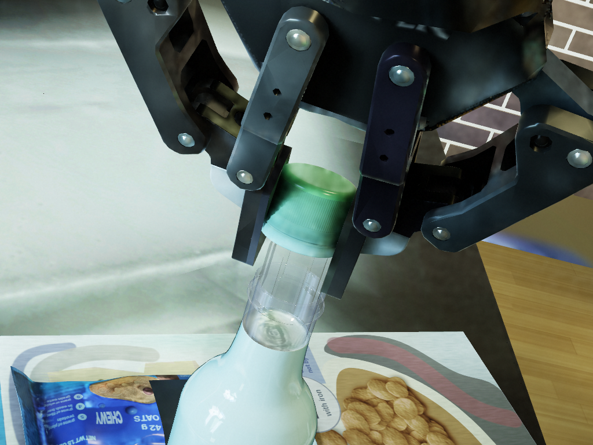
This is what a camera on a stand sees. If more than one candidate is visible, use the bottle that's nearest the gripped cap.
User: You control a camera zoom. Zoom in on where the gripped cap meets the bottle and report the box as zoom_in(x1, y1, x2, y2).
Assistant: zoom_in(210, 170, 370, 330)
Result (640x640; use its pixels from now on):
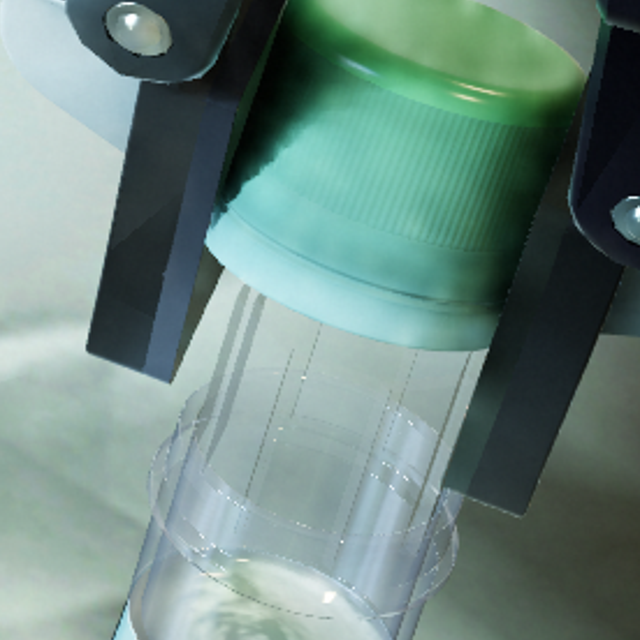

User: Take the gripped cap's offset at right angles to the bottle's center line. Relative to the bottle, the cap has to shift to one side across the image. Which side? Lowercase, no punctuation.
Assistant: right

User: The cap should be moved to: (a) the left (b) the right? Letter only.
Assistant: b

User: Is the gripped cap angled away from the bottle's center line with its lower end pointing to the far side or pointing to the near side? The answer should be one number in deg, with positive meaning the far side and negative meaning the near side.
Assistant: -10

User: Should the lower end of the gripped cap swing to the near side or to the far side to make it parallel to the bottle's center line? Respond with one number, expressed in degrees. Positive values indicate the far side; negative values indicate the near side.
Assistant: 10

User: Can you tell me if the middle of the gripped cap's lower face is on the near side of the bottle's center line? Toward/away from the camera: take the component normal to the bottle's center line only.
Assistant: No

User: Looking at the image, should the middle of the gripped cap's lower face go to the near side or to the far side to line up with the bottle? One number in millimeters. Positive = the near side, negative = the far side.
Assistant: 1

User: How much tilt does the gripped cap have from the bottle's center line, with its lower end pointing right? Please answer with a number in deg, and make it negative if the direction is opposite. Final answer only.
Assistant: -1

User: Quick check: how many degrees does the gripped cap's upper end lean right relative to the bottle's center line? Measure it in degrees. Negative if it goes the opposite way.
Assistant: 1

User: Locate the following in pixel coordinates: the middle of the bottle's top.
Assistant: [368, 314]

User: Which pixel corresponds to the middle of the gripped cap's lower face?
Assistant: [358, 274]

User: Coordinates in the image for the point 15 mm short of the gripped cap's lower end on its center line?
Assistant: [420, 98]

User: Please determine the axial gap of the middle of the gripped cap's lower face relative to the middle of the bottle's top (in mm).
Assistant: 3

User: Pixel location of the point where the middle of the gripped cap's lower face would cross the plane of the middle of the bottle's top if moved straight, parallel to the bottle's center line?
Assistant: [349, 302]

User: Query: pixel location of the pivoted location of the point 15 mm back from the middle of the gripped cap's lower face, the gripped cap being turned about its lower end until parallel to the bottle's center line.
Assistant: [413, 109]
